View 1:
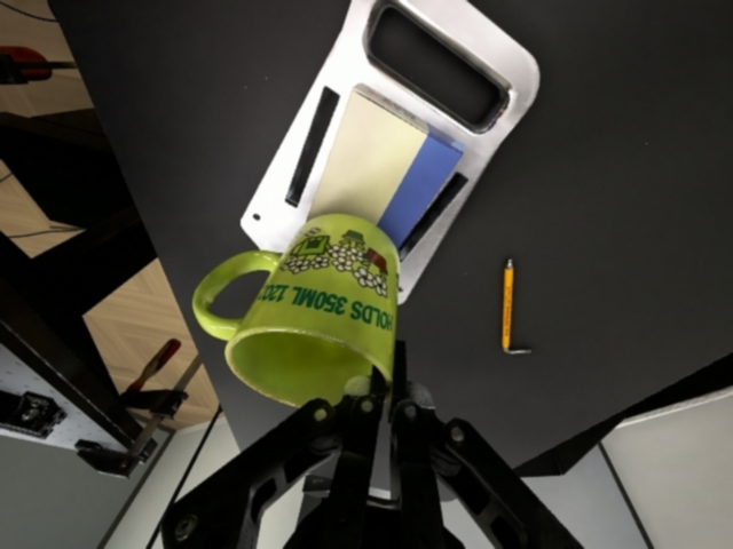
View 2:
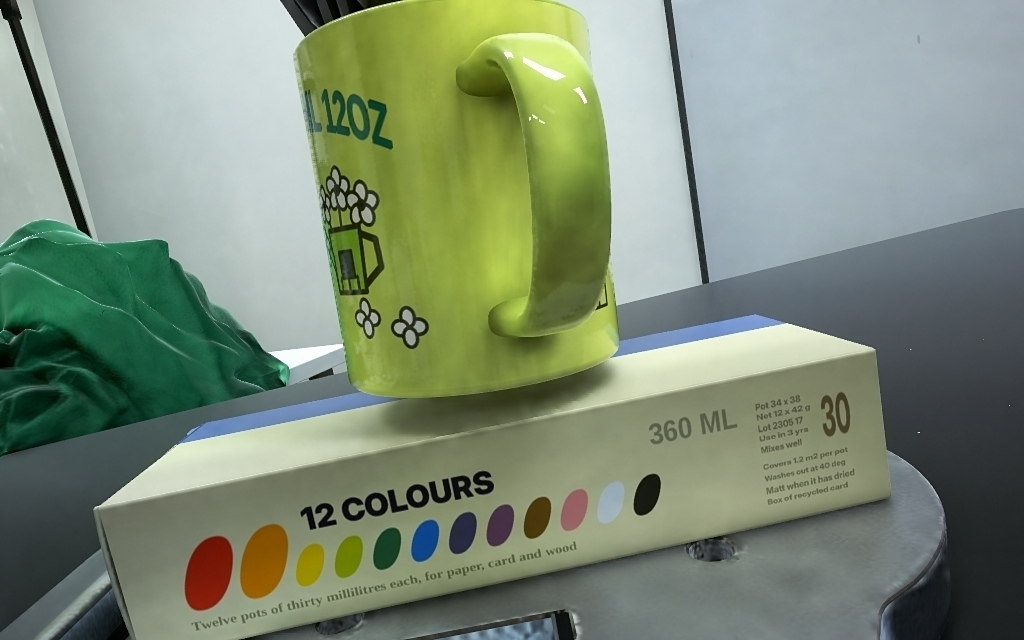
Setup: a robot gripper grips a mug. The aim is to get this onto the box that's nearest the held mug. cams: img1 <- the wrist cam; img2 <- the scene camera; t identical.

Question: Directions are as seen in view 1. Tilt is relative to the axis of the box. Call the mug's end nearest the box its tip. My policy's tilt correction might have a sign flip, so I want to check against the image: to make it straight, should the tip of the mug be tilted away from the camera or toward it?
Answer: The tip should be tilted away from the camera.

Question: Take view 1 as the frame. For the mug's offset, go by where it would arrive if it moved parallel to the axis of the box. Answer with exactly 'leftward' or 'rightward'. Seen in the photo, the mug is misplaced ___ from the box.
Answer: rightward

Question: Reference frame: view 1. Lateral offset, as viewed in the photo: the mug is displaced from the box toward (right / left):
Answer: Right

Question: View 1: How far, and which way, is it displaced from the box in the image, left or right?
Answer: 3.2 mm right

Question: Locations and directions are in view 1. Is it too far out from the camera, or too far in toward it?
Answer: Too far out from the camera, 1.1 mm.

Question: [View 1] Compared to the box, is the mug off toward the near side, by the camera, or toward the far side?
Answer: Toward the far side, 1.1 mm.
